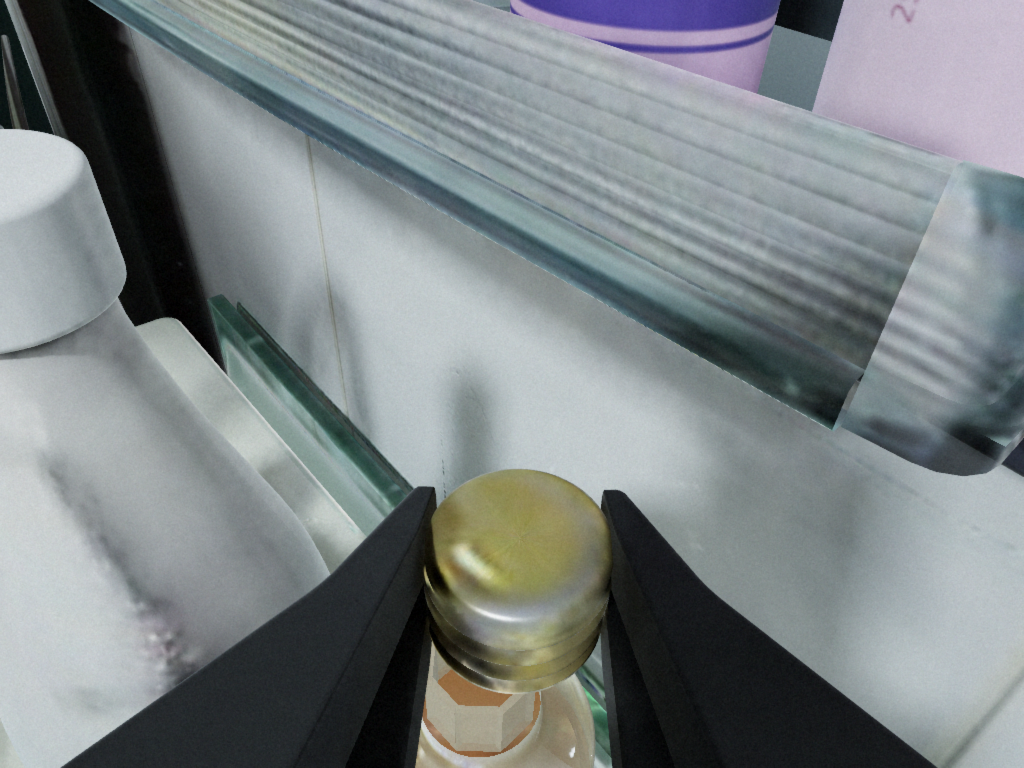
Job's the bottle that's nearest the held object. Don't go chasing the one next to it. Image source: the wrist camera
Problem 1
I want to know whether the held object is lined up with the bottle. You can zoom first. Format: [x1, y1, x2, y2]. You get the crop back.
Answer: [270, 388, 650, 768]
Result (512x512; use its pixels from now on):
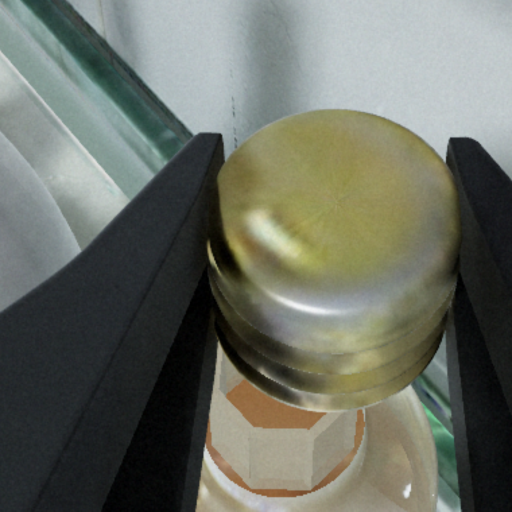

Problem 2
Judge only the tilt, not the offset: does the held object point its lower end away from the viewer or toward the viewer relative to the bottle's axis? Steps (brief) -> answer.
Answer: Lower end at x=329, y=294
10 mm back along its center line: x=331, y=245
If it were straight, that would be at x=333, y=240
The difference has a component of 5.5 px toward the viewer
At about 8.04 px/mm, that's 5.5 / 8.04 = 0.7 mm
Its top leans asin(0.7 / 10) = 4° that way, so its lower end points away from the viewer
So: away

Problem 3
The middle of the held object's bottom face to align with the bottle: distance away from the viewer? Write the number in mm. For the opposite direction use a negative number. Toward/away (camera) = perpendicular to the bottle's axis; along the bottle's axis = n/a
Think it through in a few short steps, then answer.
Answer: Lower end at x=329, y=294, bottle at x=284, y=366
Gap along the axis ≈ 26.7 mm
Pushed straight on, it lands at x=322, y=413
Its miss has a component of 46.1 px toward the viewer
Scale that way ≈ 7.28 px/mm
Offset = 46.1 / 7.28 = 6.3 mm
So: 6.3

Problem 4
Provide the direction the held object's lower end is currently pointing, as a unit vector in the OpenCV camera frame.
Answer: [-0.02, 0.71, 0.70]

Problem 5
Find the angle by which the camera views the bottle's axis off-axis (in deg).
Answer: 29 deg
